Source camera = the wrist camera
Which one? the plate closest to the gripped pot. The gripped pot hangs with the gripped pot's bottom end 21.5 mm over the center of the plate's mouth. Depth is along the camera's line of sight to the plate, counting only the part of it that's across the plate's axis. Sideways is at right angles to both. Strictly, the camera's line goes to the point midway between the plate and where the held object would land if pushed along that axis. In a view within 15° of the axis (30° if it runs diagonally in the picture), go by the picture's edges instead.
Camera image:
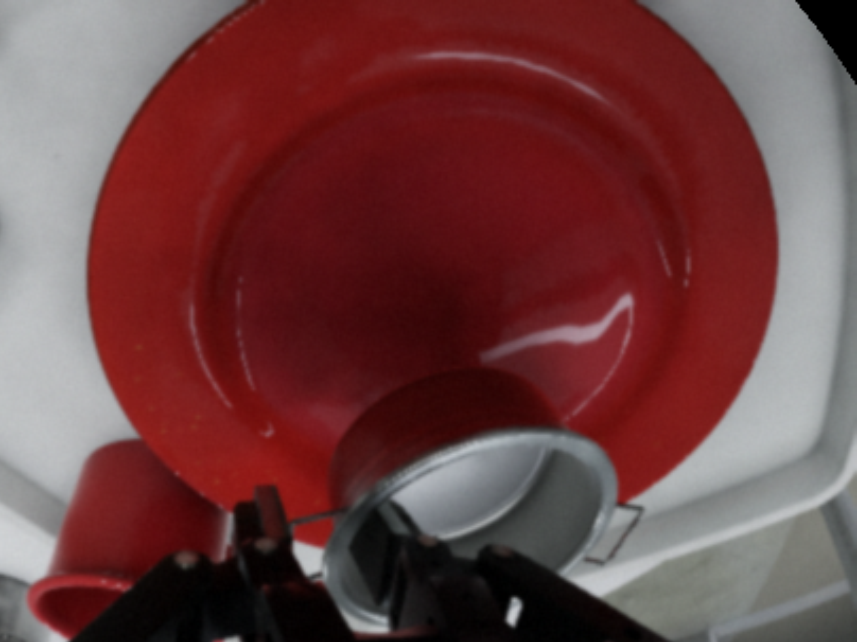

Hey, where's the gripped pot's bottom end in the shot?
[444, 463]

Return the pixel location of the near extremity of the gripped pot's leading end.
[415, 374]

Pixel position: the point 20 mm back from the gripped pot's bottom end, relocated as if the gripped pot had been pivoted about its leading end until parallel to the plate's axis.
[452, 510]

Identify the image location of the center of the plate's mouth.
[480, 348]

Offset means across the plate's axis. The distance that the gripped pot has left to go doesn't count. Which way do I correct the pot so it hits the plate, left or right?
right

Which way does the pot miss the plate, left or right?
left

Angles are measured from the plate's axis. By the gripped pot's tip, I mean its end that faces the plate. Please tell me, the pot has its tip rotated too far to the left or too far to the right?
Too far to the left.

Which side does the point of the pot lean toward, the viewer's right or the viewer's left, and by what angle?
The viewer's left, 10°

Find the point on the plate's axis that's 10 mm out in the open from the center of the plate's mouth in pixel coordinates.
[487, 368]

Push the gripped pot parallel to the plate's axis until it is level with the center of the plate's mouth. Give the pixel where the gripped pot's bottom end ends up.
[435, 418]

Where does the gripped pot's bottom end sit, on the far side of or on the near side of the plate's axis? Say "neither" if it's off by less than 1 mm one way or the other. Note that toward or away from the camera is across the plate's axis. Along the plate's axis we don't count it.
Far side

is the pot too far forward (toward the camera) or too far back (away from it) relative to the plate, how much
too far back, 28 mm
